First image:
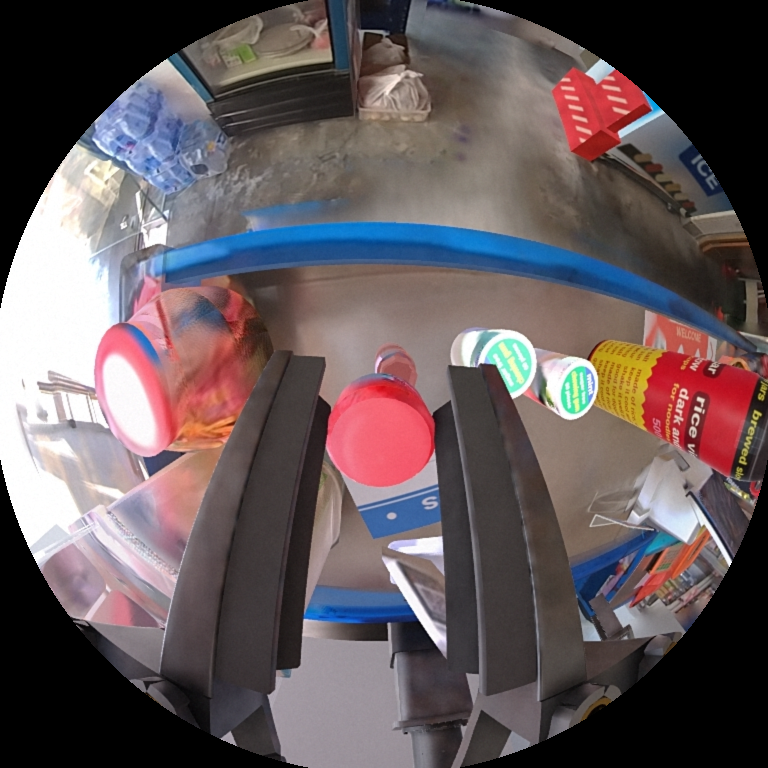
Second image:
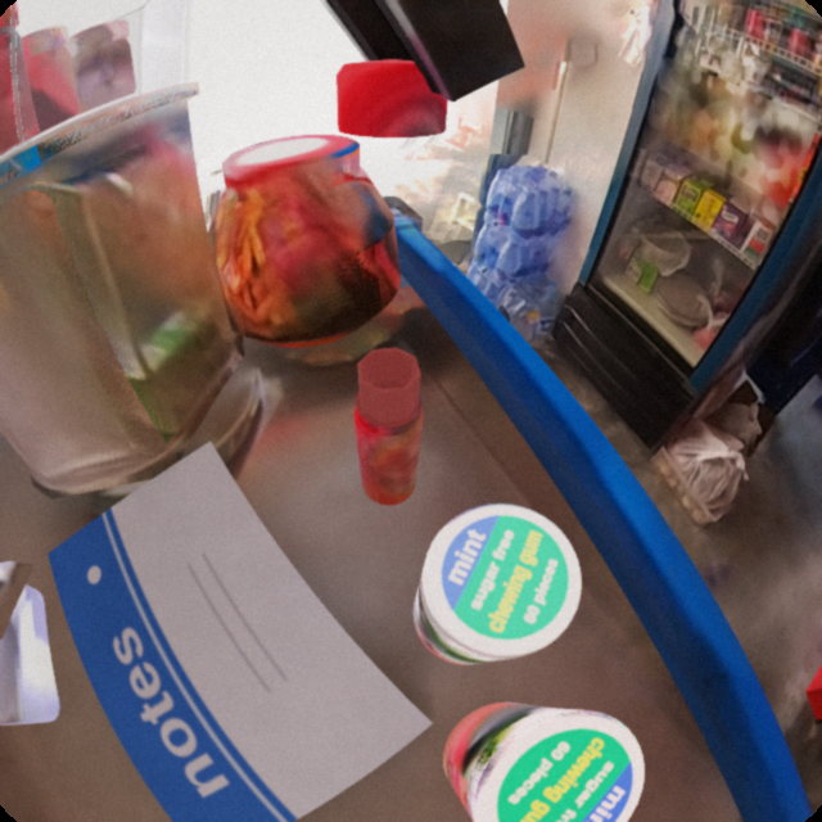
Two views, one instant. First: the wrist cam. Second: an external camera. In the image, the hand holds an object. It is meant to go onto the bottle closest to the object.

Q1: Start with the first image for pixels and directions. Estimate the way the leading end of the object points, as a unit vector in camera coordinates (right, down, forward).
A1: [-0.02, -0.24, 0.97]
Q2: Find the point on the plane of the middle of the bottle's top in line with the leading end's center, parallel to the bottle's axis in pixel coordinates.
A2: (377, 370)
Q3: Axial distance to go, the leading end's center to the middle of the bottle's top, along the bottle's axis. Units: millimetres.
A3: 81.0 mm
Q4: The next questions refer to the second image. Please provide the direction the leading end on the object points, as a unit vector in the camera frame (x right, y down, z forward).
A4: [-0.04, 0.62, 0.78]
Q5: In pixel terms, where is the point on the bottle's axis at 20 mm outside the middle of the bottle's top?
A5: (389, 326)
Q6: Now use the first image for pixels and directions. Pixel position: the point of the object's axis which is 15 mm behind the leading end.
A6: (380, 438)
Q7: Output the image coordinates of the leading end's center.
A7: (380, 417)
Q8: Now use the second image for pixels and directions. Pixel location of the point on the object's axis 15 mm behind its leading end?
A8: (393, 77)
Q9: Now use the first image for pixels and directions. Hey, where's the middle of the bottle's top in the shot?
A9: (398, 378)
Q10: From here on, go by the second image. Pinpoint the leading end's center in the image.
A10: (391, 128)
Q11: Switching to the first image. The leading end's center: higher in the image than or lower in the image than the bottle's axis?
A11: Higher
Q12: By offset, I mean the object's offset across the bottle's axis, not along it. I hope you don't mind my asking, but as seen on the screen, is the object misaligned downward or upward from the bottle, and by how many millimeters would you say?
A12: Upward, 4.9 mm
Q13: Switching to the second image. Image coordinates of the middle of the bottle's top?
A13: (388, 368)
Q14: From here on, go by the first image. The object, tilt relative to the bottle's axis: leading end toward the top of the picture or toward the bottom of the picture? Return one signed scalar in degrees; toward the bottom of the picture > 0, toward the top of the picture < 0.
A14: -0.3
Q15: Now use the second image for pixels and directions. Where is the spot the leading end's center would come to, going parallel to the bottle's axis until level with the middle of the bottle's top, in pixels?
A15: (388, 343)
